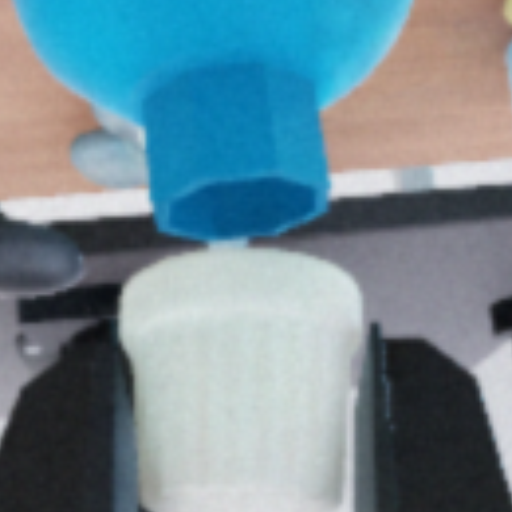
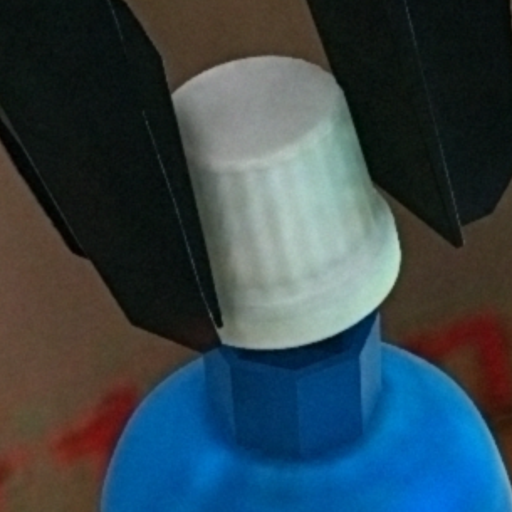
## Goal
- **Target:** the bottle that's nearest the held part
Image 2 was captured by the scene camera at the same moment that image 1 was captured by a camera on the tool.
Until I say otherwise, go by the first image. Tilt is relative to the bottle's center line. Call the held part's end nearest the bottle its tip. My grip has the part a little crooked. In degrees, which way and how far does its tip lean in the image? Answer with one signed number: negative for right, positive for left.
-5.8°
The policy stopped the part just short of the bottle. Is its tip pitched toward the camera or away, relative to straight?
Its tip is pitched away from the camera.
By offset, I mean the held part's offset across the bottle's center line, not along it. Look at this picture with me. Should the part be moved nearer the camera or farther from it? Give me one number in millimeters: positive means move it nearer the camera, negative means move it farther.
+3 mm
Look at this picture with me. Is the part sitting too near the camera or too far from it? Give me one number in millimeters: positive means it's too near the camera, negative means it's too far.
-3 mm
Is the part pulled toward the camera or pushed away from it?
pushed
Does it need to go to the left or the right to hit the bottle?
right
